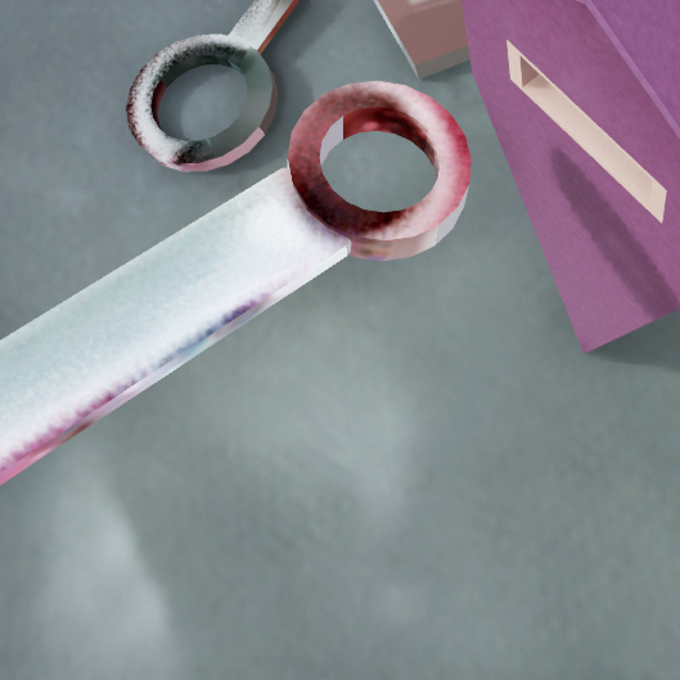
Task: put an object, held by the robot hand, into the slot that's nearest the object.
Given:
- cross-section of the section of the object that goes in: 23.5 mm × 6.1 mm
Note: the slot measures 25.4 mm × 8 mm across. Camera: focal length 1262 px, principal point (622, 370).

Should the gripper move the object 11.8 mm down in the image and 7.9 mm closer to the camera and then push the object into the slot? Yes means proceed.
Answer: No. Swing the object's tail end 4° down in the image and 8° farther from the camera, pivoting on its leading end. Turn it 7° counterclockwise, as seen from its tail end. Then make that move, and push it straight in.

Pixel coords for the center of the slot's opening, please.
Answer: (584, 132)

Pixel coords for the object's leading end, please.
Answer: (448, 125)

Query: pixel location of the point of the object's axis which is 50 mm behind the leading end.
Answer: (126, 333)

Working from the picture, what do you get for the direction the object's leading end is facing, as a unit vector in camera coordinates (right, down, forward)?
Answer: [0.72, -0.57, 0.39]

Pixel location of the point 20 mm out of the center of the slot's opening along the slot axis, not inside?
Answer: (472, 224)

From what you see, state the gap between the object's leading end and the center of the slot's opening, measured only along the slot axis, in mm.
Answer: 12.0 mm

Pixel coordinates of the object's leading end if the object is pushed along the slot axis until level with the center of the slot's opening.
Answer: (515, 73)

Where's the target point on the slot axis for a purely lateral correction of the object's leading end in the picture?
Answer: (517, 186)
